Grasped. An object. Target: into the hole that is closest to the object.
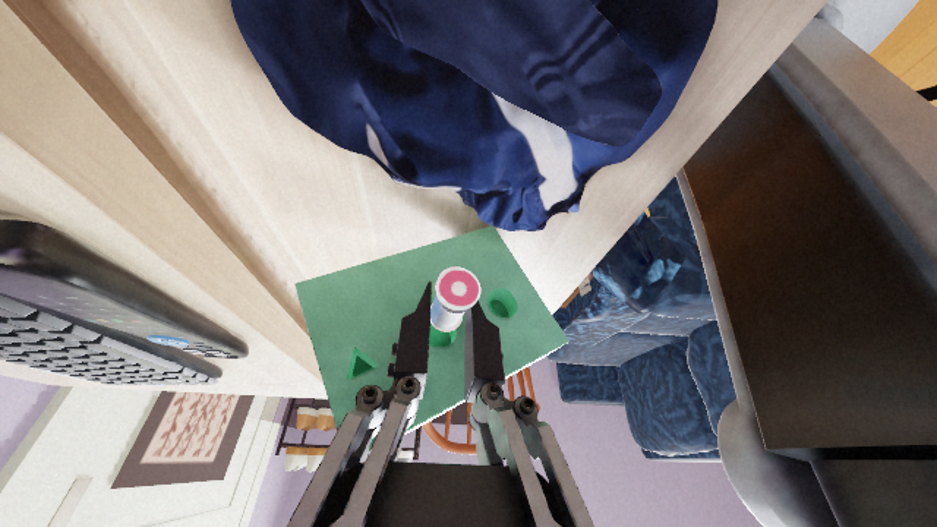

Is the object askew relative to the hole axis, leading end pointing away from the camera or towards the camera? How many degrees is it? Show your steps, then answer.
Leading end at (444, 315)
50 mm back along its center line: (459, 289)
If it were straight, that would be at (461, 276)
The difference has a component of 12.5 px towards the camera
At about 1.81 px/mm, that's 12.5 / 1.81 = 6.9 mm
Its rear end leans asin(6.9 / 50) = 8° that way, so its leading end points away from the camera
=> away, 8 degrees

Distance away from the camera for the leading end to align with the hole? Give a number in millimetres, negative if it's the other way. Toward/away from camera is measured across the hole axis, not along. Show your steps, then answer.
Leading end at (444, 315), hole at (439, 330)
Gap along the axis ≈ 19.2 mm
Pushed straight in, it lands at (440, 326)
Its miss has a component of 3.6 px away from the camera
Scale that way ≈ 1.43 px/mm
Offset = 3.6 / 1.43 = 2.5 mm
=> -2.5

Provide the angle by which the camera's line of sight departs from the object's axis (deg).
16 degrees
